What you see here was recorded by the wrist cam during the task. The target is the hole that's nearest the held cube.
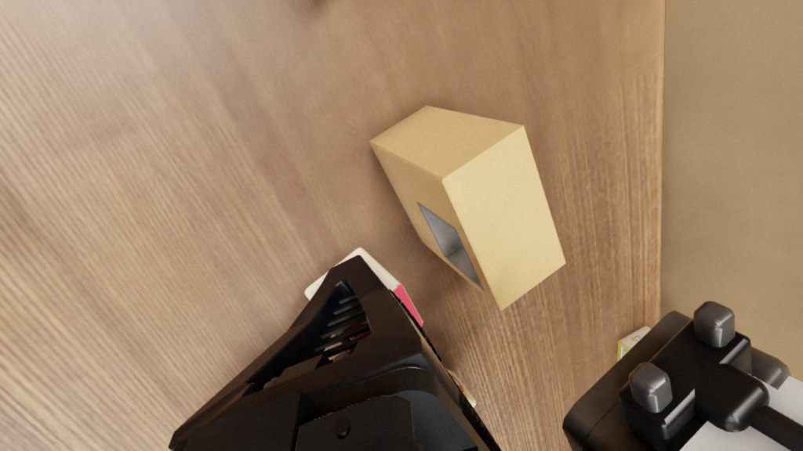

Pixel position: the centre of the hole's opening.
(449, 244)
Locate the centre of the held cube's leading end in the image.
(392, 284)
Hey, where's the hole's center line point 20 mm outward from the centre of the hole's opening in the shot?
(411, 271)
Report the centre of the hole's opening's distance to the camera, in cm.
17.6 cm
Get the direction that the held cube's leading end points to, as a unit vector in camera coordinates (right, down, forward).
[0.76, -0.61, 0.24]
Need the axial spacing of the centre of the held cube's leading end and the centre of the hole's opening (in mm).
29.5 mm
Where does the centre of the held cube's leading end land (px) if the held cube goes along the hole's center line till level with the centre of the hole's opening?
(449, 245)
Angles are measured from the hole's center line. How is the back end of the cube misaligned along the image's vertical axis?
Tilted down
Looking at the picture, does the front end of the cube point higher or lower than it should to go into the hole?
higher
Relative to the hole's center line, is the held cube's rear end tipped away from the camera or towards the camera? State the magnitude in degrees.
Towards, 5 degrees
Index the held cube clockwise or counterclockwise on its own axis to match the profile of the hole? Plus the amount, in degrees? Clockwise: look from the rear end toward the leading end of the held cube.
Counterclockwise, 12 degrees
